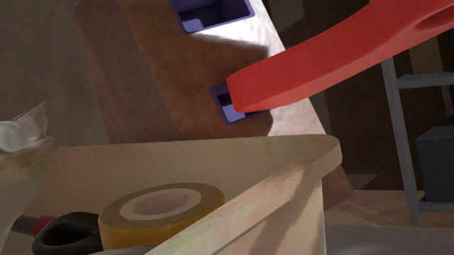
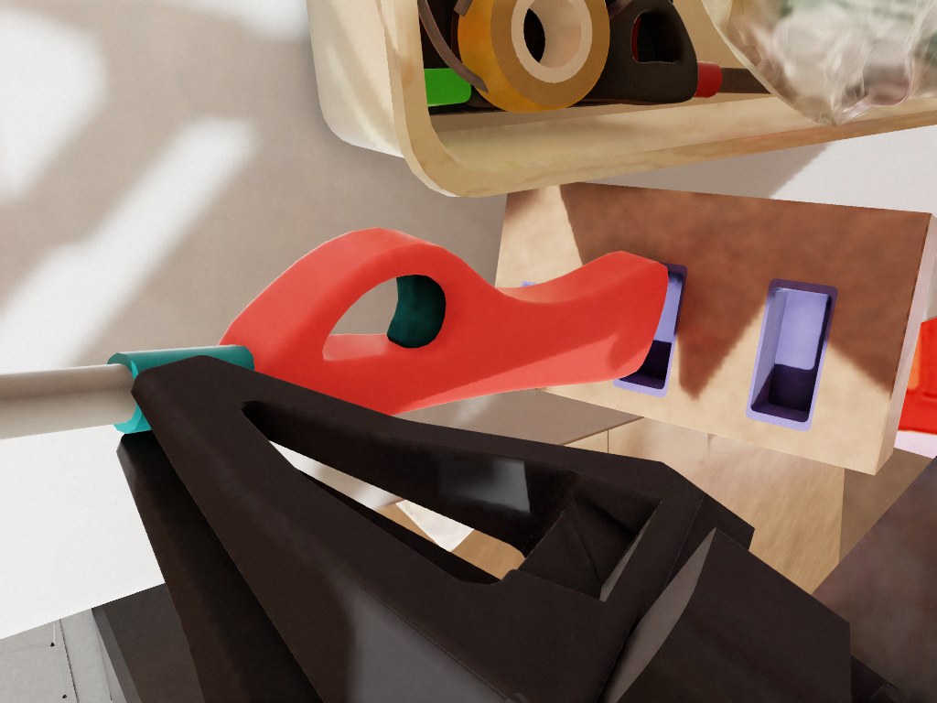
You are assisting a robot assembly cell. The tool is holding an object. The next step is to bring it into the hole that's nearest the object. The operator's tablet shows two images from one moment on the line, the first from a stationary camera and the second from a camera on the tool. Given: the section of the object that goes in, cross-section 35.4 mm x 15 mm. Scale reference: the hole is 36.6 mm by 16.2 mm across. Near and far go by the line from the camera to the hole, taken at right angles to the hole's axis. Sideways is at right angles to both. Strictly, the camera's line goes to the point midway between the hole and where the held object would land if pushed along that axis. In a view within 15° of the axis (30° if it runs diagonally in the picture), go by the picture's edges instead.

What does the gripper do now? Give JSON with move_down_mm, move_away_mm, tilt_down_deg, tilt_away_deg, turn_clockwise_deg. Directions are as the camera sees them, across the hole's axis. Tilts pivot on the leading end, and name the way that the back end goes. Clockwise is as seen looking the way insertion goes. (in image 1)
{"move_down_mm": -0.3, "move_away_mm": 4.9, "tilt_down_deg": -5, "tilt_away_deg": -1, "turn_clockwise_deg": -8}
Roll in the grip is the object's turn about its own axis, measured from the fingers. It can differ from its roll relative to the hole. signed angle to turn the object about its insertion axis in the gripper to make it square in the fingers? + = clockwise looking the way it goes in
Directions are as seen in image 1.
+16°
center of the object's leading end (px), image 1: (254, 94)
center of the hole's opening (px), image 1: (253, 94)
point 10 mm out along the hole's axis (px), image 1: (265, 85)
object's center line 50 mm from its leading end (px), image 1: (330, 54)
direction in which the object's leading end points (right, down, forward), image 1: [-0.54, 0.26, 0.80]
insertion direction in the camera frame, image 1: [-0.49, 0.33, 0.81]
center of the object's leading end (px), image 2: (640, 312)
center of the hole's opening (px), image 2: (649, 328)
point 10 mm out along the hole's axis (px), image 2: (636, 329)
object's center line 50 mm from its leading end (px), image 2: (549, 319)
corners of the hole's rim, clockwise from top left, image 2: (634, 266), (683, 273), (663, 390), (616, 379)
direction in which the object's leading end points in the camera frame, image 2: [0.63, -0.07, 0.77]
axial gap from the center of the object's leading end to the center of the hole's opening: 6.0 mm
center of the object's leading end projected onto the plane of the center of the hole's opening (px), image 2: (647, 312)
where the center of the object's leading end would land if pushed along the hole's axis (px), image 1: (246, 99)
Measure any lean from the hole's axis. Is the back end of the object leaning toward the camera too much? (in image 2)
No
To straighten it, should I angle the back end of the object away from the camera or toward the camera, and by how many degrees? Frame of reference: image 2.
Toward the camera, 5 degrees
